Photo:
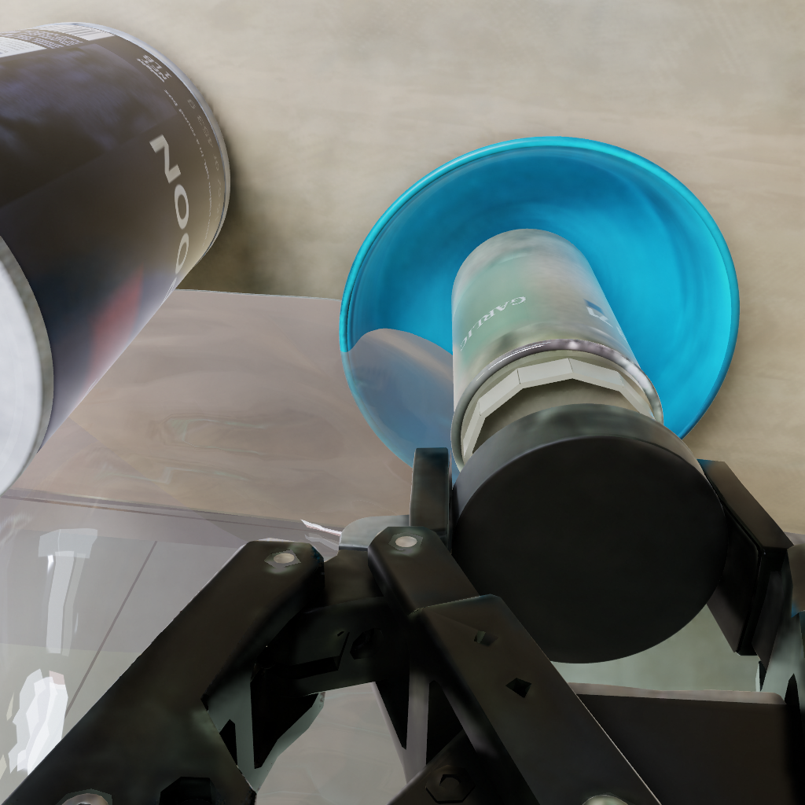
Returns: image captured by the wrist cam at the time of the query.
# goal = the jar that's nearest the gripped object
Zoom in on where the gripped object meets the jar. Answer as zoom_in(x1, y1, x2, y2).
zoom_in(320, 280, 720, 680)
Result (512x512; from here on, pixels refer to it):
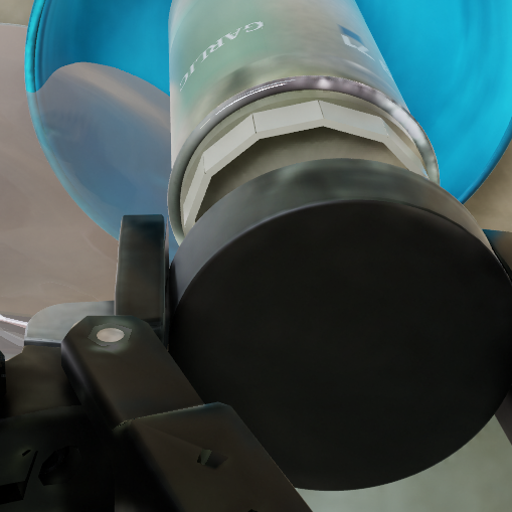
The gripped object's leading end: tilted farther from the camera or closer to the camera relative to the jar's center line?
Farther
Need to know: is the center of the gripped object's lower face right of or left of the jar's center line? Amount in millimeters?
Left, 0.1 mm
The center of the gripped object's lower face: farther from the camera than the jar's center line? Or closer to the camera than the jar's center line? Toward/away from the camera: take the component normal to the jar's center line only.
Closer
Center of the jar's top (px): (309, 230)
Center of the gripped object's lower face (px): (328, 307)
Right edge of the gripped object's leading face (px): (496, 269)
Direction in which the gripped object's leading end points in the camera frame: [0.03, -0.41, 0.91]
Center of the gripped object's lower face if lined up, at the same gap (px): (333, 327)
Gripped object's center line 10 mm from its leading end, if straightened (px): (338, 350)
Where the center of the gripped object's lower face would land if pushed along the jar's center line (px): (304, 212)
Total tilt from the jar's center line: 4°
